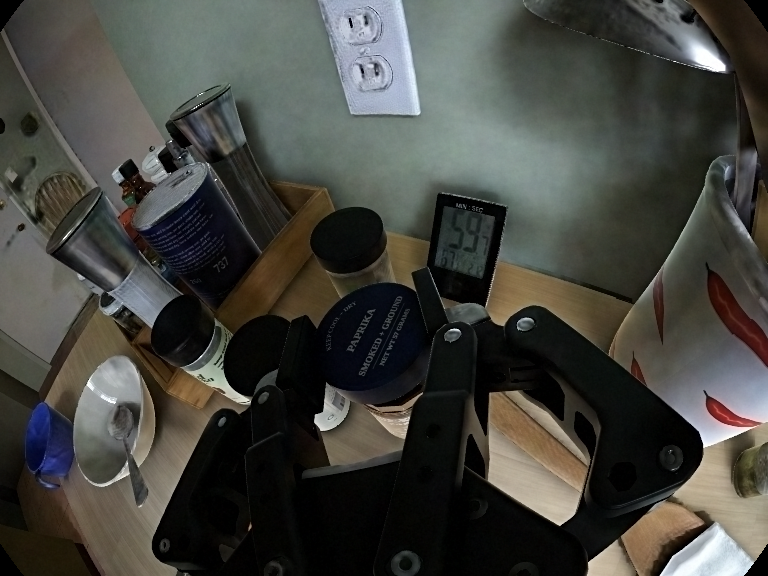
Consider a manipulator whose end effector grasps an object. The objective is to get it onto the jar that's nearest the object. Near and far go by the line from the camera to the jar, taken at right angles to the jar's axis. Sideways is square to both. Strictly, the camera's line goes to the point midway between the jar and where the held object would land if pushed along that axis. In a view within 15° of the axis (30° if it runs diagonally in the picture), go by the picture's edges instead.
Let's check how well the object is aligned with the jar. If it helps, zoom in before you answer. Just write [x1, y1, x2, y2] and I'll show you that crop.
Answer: [270, 270, 470, 470]
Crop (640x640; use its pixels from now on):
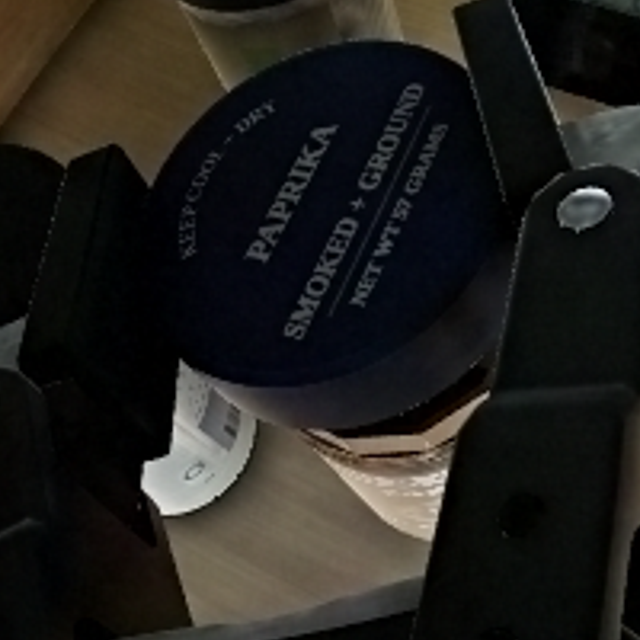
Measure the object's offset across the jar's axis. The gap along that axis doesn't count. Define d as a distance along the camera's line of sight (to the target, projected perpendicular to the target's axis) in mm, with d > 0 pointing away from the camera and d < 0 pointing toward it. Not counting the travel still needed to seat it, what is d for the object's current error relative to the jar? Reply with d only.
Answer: -2.1
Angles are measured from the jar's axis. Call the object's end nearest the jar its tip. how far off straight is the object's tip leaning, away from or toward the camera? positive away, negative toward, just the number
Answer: -11°
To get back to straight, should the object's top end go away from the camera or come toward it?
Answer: Toward
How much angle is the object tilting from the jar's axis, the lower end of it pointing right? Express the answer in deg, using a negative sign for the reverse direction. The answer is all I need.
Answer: 7
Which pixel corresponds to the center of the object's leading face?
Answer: [350, 249]
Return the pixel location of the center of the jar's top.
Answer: [379, 298]
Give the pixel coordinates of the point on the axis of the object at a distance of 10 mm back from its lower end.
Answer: [319, 209]
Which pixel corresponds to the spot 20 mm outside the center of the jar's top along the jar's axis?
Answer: [352, 242]
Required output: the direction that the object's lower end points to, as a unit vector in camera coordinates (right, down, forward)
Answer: [0.37, 0.64, 0.68]
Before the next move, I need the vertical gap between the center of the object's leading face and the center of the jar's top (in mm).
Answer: 22.5
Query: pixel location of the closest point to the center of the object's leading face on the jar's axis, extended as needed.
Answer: [348, 234]
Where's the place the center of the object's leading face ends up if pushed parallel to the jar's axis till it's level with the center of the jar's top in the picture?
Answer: [380, 312]
